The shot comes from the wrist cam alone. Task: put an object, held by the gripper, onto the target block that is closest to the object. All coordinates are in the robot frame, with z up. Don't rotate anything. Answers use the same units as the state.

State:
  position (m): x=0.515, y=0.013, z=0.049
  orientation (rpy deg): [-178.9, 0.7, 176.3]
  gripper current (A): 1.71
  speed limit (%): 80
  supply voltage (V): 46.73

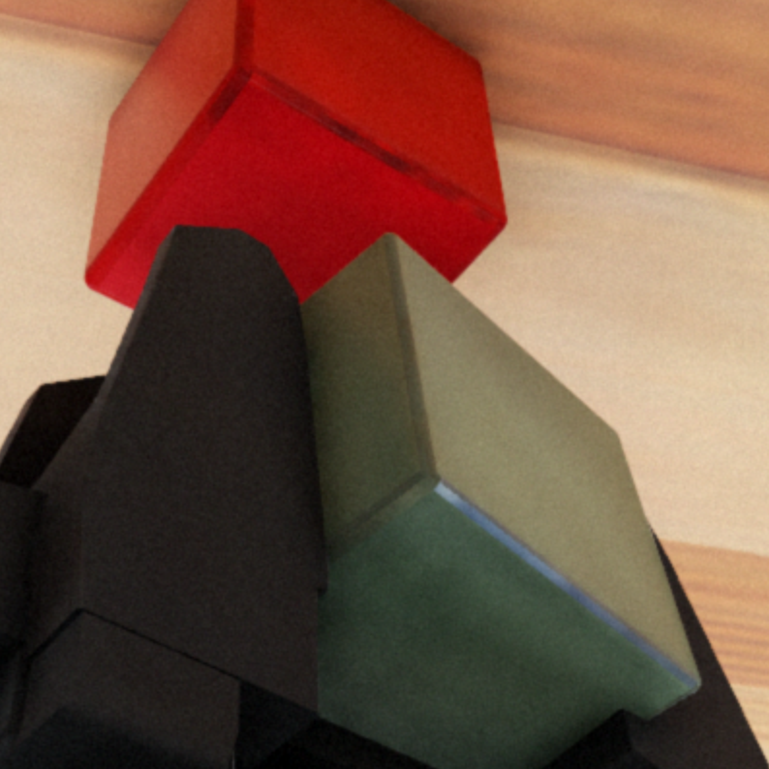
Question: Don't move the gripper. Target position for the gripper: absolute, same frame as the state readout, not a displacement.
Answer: x=0.515, y=0.013, z=0.049
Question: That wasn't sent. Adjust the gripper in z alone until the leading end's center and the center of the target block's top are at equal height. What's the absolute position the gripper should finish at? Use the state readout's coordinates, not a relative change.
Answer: x=0.515, y=0.013, z=0.025
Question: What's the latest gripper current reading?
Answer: 1.71 A
